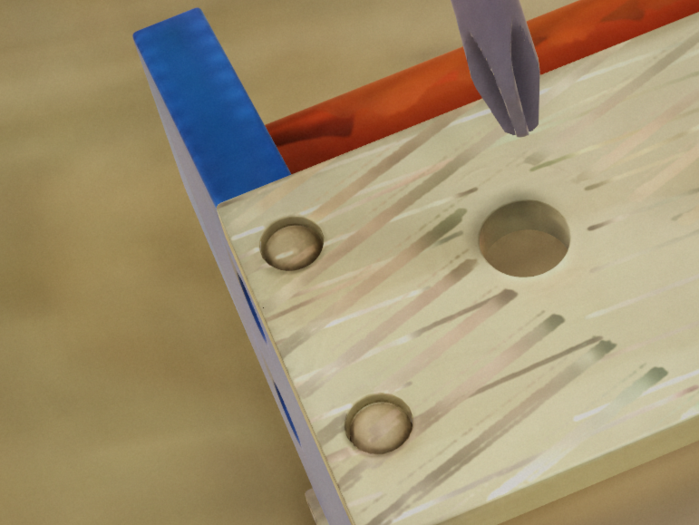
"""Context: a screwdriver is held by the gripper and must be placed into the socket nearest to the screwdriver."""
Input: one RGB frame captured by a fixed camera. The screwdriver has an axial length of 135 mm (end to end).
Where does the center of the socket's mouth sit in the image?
(524, 237)

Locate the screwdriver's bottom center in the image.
(522, 129)

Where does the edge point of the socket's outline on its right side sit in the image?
(569, 232)

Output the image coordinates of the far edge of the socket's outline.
(520, 200)

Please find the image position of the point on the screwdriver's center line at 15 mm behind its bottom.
(500, 54)

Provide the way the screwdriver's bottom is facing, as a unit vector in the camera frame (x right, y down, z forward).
[0.27, 0.67, 0.69]

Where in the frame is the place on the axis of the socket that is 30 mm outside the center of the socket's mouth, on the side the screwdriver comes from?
(512, 131)

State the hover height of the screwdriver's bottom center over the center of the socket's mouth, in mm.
27 mm

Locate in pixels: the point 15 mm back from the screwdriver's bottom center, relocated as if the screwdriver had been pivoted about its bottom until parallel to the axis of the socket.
(516, 70)

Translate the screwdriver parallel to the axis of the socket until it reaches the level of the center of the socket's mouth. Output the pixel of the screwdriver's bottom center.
(532, 225)

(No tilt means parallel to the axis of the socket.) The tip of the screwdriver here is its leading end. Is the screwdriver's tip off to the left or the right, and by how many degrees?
The right, 8°

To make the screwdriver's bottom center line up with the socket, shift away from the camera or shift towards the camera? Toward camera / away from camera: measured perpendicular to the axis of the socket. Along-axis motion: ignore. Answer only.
towards

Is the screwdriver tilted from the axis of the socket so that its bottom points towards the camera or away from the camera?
towards

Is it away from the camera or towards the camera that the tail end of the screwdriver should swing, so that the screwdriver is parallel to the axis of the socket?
towards
